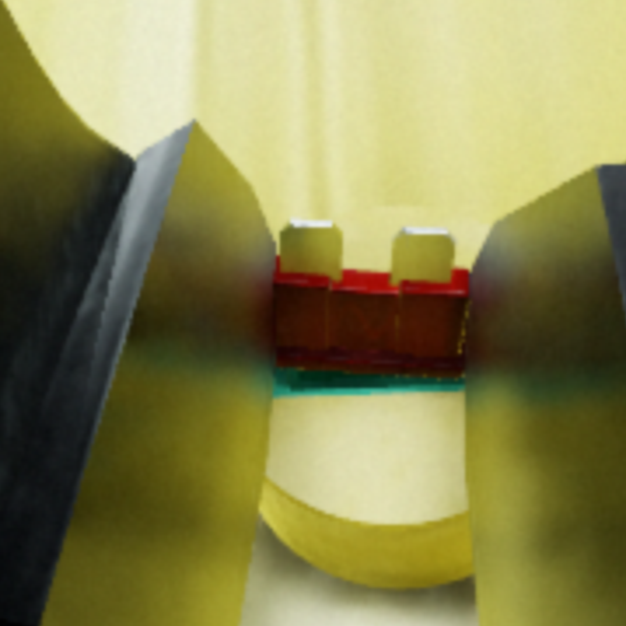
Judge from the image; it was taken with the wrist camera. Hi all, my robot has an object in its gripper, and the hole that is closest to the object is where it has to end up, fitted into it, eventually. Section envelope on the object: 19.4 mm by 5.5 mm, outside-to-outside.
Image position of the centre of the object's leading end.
[361, 349]
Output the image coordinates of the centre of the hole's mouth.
[396, 354]
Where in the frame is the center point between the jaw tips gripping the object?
[367, 228]
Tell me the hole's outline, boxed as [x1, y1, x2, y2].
[286, 318, 508, 390]
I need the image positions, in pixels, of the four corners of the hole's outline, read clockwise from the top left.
[287, 326], [504, 318], [508, 382], [286, 390]
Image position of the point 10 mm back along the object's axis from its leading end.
[364, 290]
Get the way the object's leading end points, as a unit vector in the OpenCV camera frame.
[-0.04, 0.65, 0.76]
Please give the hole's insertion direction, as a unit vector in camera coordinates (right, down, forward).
[0.06, 0.61, 0.79]
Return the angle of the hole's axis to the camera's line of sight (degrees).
27
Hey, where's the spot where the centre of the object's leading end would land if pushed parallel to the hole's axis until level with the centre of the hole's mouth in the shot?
[362, 358]
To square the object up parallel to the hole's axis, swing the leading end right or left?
right
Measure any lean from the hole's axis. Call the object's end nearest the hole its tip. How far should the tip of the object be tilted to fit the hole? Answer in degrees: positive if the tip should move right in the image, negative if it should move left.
+6°
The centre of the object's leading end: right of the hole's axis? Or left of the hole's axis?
left
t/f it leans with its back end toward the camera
false
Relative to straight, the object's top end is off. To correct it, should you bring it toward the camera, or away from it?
toward
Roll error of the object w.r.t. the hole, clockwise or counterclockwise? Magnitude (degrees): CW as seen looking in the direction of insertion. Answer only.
4° clockwise
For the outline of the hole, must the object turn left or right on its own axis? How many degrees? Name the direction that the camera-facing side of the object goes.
4° right
